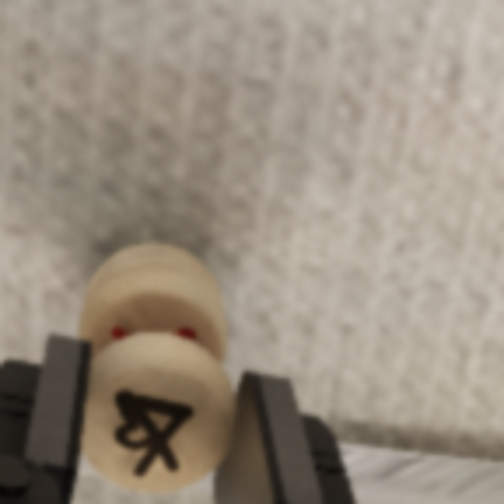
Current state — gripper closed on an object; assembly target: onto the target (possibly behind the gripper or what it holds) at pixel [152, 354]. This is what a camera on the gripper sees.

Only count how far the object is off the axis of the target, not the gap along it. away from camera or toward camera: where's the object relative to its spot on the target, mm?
away from camera, 2 mm

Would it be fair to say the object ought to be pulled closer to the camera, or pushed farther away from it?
pulled
